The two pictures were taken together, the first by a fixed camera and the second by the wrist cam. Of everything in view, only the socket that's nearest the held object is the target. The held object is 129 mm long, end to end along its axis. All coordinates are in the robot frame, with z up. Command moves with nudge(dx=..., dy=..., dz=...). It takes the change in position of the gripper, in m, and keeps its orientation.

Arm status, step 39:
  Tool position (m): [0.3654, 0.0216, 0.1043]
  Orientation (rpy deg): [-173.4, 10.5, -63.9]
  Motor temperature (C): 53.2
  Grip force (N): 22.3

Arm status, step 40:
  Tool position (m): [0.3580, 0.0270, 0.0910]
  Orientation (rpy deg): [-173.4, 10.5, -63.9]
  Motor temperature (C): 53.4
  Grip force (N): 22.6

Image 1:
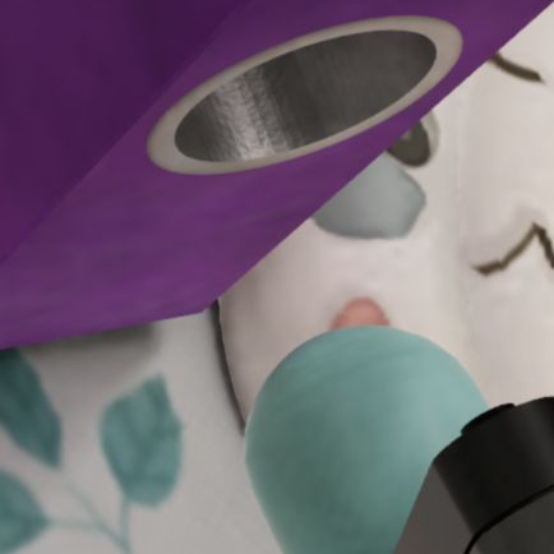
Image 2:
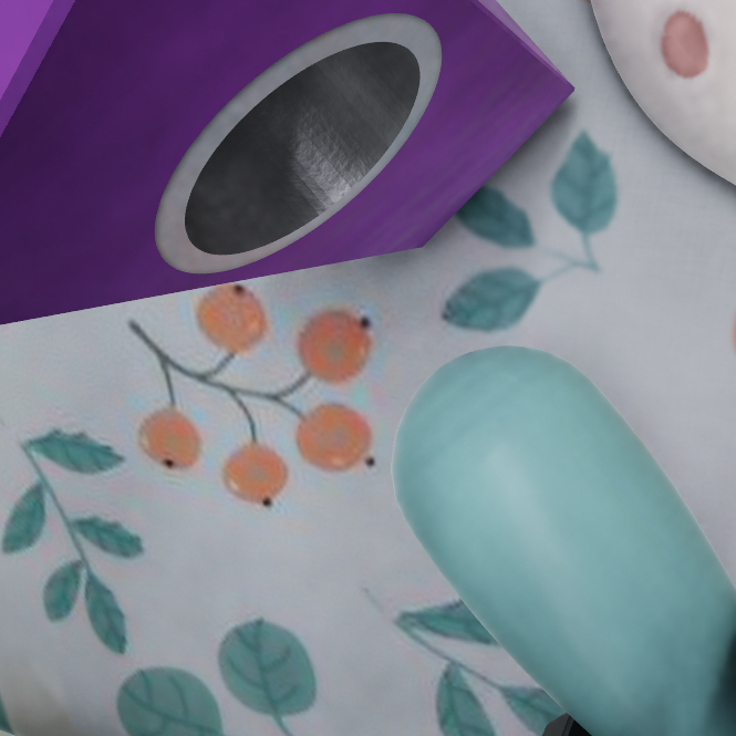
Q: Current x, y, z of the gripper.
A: [0.3580, 0.0270, 0.0910]
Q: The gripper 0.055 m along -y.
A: nudge(dx=0.0000, dy=-0.0550, dz=0.0000)
